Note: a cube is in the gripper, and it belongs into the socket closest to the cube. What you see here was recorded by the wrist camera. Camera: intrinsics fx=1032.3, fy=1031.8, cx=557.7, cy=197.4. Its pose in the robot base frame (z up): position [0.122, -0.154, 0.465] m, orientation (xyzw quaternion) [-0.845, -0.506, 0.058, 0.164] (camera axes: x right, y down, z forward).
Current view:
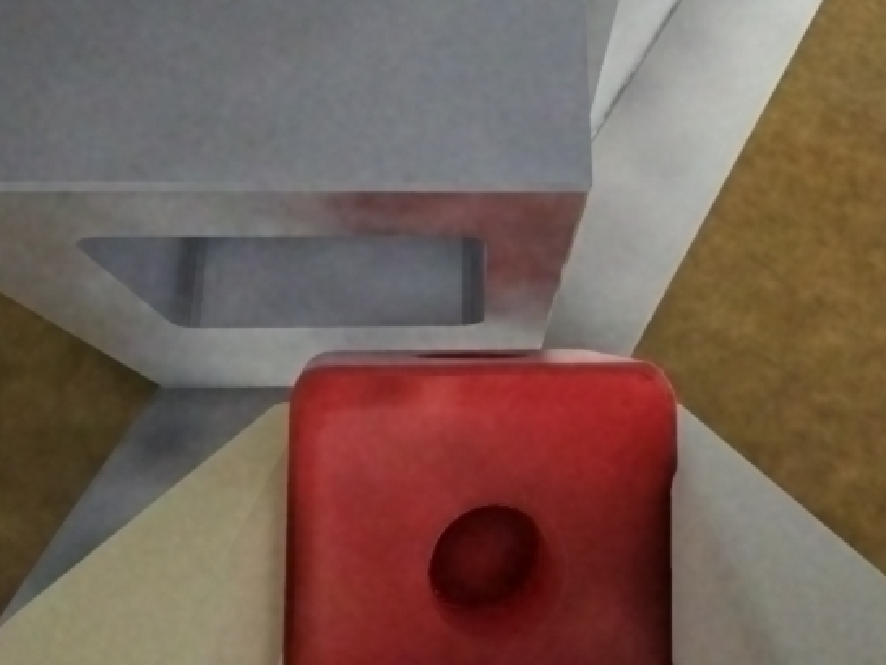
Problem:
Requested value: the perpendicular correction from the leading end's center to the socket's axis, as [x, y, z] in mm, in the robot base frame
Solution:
[-7.4, -14.4, 3.0]
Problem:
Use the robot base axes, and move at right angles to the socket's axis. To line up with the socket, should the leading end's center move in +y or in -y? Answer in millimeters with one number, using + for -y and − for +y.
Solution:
14.4
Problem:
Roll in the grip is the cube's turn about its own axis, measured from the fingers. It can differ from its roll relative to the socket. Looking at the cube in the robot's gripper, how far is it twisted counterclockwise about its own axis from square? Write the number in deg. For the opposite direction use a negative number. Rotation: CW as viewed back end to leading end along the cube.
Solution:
-7
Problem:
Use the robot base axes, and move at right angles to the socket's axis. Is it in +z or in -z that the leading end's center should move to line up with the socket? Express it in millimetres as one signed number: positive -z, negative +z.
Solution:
-3.0
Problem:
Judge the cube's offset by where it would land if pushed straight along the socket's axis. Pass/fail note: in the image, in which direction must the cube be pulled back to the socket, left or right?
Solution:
Left
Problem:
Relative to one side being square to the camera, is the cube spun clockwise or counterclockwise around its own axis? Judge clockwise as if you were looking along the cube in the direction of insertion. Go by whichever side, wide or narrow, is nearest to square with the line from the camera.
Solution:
Clockwise
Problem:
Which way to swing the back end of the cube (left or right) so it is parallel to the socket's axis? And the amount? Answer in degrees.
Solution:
Left, 1 degree
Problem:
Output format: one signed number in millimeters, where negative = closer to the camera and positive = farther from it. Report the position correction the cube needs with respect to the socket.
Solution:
-1.5
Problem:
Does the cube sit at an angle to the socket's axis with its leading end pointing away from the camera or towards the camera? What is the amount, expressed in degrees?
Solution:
Towards, 14 degrees
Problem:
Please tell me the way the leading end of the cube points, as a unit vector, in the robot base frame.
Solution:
[-0.86, 0.45, 0.24]
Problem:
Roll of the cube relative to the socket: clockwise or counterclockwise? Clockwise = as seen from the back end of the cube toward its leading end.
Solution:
Clockwise
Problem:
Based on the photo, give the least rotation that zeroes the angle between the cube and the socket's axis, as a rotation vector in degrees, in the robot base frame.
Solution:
[-6, -12, 1]
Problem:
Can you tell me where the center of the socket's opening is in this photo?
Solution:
[310, 288]
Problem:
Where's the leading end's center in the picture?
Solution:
[470, 355]
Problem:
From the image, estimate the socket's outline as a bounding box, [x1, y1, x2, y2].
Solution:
[64, 235, 488, 328]
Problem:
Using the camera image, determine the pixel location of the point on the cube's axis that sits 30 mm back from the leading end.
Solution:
[468, 658]
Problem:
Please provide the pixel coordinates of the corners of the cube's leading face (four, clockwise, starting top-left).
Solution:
[307, 349], [591, 347], [680, 363], [293, 367]
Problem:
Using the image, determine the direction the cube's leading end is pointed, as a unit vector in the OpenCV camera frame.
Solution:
[0.00, -0.99, 0.10]
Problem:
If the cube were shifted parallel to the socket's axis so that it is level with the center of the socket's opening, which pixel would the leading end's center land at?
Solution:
[470, 294]
